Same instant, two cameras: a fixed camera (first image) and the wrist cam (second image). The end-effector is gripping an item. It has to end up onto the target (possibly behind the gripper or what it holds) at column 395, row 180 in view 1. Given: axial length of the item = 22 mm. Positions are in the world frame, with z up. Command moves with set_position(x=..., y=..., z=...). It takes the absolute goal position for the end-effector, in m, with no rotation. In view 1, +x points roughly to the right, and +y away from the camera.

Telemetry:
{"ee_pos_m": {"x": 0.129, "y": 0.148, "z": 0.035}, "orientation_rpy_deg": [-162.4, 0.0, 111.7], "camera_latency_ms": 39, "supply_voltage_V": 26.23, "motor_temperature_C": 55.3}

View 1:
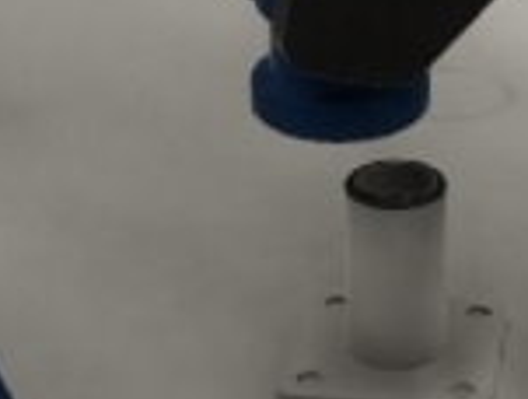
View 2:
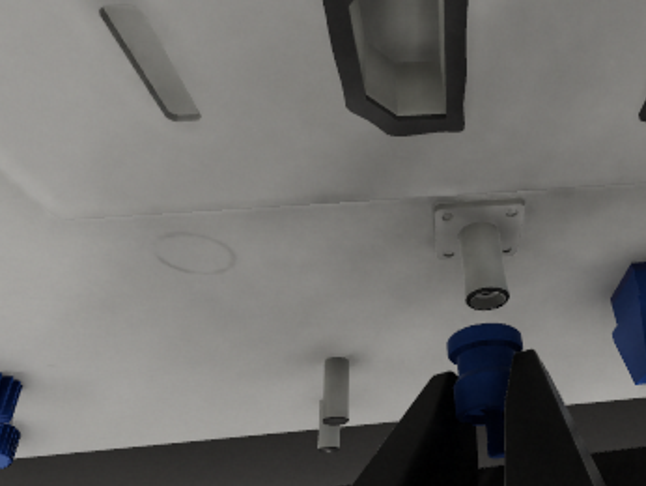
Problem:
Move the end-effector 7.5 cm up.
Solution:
set_position(x=0.129, y=0.148, z=0.110)

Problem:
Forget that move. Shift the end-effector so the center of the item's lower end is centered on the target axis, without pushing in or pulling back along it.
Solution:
set_position(x=0.134, y=0.146, z=0.035)
